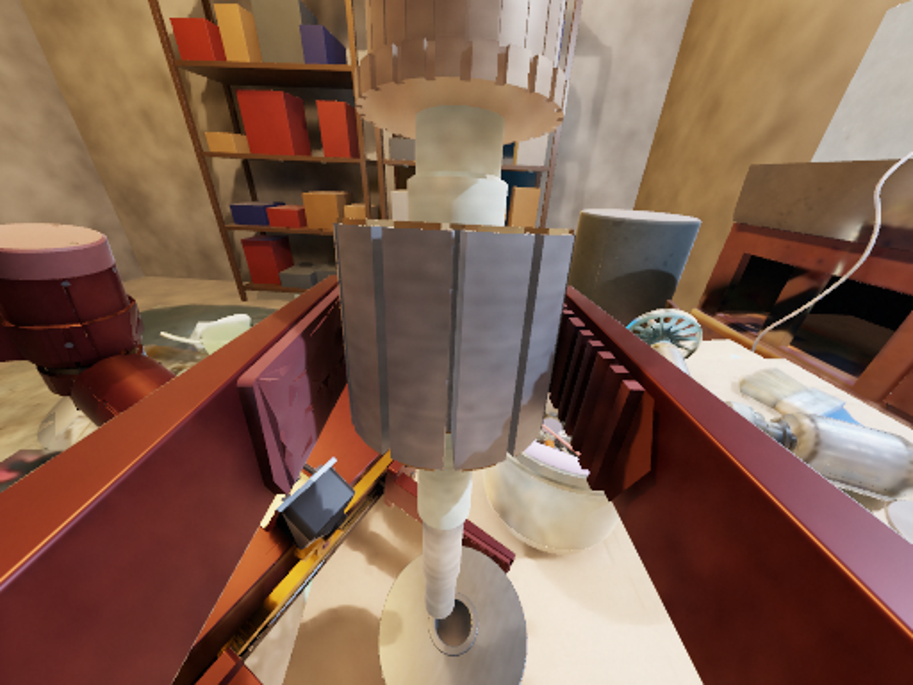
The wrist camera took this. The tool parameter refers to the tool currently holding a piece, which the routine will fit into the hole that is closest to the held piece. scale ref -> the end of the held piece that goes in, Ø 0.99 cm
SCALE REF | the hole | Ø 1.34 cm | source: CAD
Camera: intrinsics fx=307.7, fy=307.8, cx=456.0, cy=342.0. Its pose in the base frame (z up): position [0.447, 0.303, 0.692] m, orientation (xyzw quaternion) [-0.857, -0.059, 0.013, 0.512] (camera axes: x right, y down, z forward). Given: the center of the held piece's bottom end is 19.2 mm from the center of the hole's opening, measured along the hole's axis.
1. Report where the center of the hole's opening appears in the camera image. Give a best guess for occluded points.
(453, 621)
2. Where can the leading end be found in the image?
(439, 603)
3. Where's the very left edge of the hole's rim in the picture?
(435, 620)
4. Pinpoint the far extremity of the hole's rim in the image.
(454, 599)
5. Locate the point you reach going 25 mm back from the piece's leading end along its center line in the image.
(441, 553)
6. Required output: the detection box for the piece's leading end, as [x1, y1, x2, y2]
[425, 587, 454, 620]
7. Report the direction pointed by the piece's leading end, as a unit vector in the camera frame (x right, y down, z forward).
[-0.05, 0.93, 0.36]
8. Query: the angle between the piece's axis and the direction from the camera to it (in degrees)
29
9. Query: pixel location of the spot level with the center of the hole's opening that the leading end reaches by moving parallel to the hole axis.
(439, 628)
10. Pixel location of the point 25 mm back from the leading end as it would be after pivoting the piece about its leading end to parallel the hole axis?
(440, 564)
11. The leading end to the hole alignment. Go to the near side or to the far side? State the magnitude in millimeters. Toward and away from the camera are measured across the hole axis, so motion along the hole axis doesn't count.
2 mm to the far side
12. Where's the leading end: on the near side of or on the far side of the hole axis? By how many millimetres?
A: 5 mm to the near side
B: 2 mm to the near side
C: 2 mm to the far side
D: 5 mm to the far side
B
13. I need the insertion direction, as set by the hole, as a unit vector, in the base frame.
[0.00, 0.00, -1.00]
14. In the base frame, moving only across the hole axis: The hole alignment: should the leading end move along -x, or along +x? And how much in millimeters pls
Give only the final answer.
5 mm +x
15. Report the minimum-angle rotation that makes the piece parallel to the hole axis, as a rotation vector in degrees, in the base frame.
[7, 0, 0]
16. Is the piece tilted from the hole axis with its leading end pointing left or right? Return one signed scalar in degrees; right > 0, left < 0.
0
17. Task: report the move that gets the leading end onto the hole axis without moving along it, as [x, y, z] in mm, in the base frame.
[5.1, 2.6, 0.0]
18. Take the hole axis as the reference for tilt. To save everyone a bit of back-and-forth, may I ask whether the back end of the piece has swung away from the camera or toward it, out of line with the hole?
Away
